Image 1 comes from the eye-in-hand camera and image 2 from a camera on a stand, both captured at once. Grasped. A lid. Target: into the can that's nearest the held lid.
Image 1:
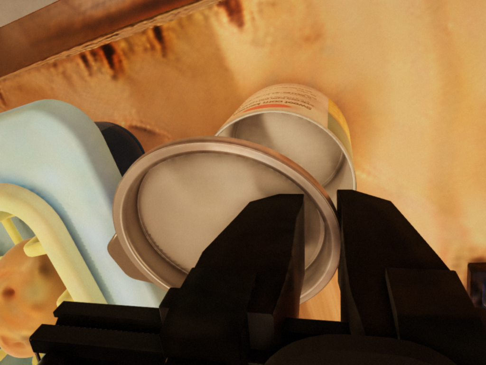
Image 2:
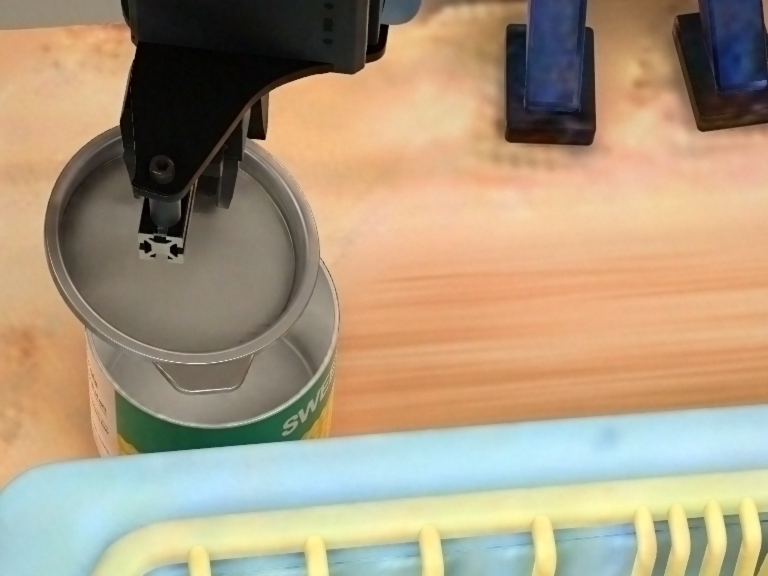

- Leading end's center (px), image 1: (229, 221)
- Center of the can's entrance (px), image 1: (274, 188)
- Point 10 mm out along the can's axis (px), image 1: (270, 199)
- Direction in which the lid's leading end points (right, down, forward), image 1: [0.18, -0.57, 0.80]
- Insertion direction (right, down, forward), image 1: [0.20, -0.40, 0.89]
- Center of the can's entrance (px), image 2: (212, 313)
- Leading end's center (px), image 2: (176, 255)
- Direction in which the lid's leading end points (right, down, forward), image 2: [-0.25, 0.45, 0.86]
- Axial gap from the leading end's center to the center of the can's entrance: 38.7 mm
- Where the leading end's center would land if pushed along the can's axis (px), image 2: (177, 336)
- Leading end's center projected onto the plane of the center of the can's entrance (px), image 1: (253, 170)
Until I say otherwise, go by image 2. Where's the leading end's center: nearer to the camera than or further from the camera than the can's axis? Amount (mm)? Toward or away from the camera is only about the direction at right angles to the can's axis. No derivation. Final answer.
6.2 mm nearer
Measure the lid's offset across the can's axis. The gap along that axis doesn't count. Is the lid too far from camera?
No
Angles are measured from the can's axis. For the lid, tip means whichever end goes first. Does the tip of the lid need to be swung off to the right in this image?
Yes.
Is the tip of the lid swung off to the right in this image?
No.
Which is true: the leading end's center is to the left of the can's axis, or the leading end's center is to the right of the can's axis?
Left
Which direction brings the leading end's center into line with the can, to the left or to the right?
Right
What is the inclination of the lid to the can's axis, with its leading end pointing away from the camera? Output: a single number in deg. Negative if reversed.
1
